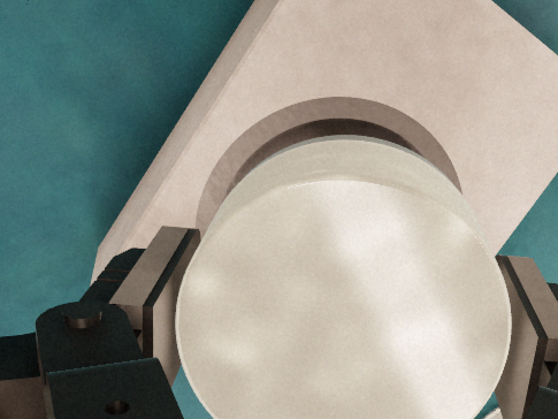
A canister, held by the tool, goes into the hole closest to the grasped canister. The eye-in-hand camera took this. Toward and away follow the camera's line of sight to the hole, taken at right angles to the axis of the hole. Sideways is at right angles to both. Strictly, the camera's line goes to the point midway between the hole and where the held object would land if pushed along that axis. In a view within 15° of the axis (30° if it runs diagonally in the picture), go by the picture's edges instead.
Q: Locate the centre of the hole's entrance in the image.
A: [335, 233]
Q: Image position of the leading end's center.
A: [346, 267]
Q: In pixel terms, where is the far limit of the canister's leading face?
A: [401, 374]
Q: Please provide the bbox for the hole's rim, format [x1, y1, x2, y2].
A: [216, 118, 445, 336]
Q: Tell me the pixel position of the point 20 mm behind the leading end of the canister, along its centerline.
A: [345, 310]
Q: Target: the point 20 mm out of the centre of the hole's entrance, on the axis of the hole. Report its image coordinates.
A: [353, 265]
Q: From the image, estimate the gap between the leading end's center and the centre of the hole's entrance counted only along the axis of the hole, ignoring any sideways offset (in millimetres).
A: 31.8 mm
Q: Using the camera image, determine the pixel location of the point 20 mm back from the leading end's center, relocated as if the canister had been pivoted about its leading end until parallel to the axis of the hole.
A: [370, 311]
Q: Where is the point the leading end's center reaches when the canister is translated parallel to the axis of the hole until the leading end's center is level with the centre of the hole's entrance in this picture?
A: [319, 215]
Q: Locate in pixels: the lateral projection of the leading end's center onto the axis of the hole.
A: [365, 287]
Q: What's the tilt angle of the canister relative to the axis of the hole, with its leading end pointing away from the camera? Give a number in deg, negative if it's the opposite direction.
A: 7
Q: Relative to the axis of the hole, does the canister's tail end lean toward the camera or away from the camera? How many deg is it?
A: toward, 7°
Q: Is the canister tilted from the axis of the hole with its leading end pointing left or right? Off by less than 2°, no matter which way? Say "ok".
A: right
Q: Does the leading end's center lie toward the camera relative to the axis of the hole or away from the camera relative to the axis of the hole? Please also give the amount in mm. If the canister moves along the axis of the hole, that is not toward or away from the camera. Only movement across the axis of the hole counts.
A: toward, 6.2 mm
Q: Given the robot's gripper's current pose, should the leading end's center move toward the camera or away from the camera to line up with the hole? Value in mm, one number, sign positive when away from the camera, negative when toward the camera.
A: 6.2
